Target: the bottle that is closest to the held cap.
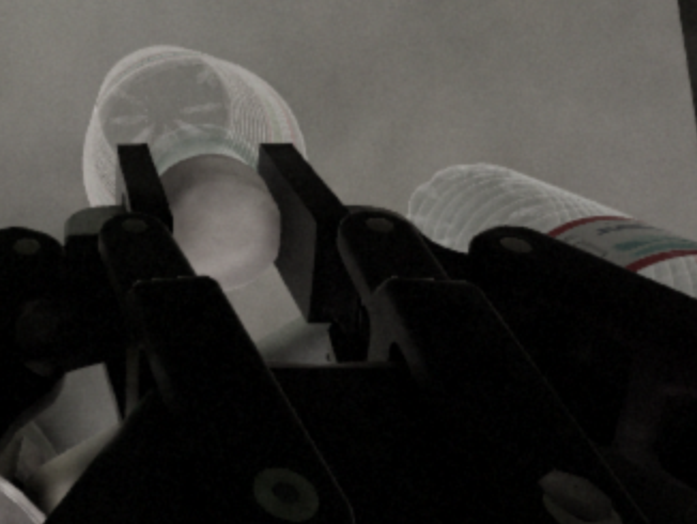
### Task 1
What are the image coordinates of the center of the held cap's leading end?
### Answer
[207, 211]

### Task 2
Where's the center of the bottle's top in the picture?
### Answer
[206, 194]

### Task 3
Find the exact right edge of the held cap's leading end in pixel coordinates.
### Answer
[270, 210]

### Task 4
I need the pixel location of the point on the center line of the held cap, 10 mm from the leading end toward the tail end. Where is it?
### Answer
[217, 235]

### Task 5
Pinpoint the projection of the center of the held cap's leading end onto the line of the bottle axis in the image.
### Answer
[214, 208]

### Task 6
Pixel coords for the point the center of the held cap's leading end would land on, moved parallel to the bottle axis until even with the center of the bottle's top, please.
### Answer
[200, 197]

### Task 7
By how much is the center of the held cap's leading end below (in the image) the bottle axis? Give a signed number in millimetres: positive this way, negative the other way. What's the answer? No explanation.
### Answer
0.7

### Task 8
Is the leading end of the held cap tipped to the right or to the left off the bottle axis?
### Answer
Left

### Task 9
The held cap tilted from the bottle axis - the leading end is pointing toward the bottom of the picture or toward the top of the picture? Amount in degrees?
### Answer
Up, 14 degrees

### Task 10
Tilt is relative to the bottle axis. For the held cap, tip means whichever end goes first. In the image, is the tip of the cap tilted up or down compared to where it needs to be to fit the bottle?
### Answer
up

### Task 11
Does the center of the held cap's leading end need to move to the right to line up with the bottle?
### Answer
Yes
